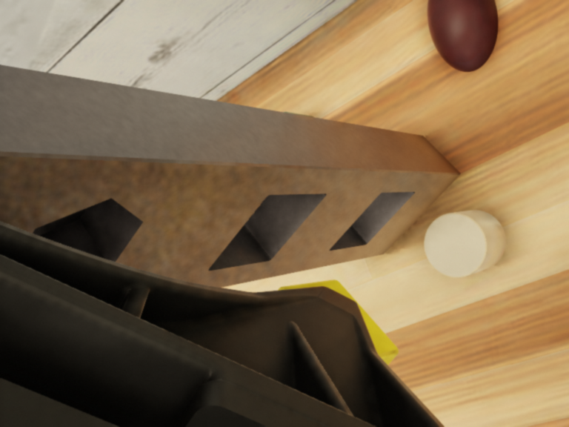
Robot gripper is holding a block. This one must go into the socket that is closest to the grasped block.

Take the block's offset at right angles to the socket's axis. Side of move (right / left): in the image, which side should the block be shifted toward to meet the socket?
Right
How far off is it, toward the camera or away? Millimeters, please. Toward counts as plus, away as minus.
+13.7 mm
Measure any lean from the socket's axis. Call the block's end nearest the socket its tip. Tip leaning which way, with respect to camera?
Away from the camera.
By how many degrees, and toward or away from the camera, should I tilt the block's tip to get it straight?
8 degrees, toward the camera.
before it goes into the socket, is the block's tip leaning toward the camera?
no
